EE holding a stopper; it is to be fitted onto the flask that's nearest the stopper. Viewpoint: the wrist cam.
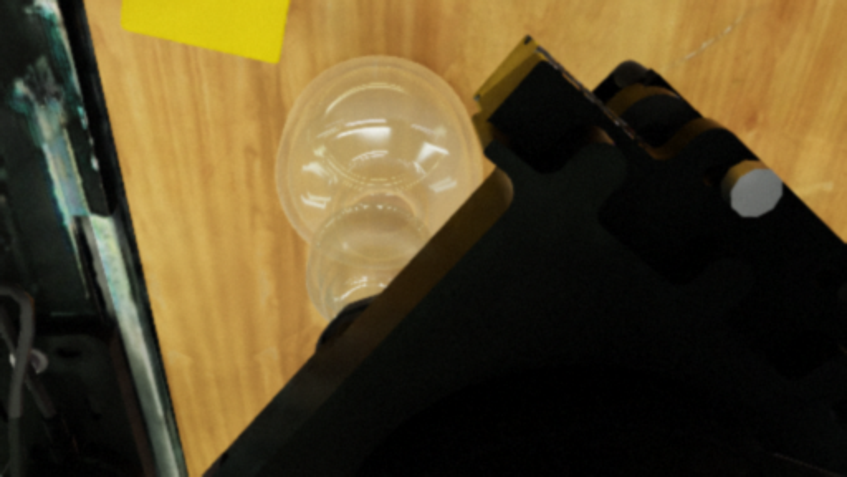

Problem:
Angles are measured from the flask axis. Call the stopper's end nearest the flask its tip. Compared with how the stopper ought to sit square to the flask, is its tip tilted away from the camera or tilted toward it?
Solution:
Away from the camera
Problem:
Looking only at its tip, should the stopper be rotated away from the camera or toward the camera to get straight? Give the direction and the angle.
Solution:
Toward the camera, 7°
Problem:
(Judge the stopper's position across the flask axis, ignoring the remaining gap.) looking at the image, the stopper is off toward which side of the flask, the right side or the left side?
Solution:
the left side
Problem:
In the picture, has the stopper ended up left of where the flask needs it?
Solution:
Yes
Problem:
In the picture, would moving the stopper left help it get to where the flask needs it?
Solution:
No
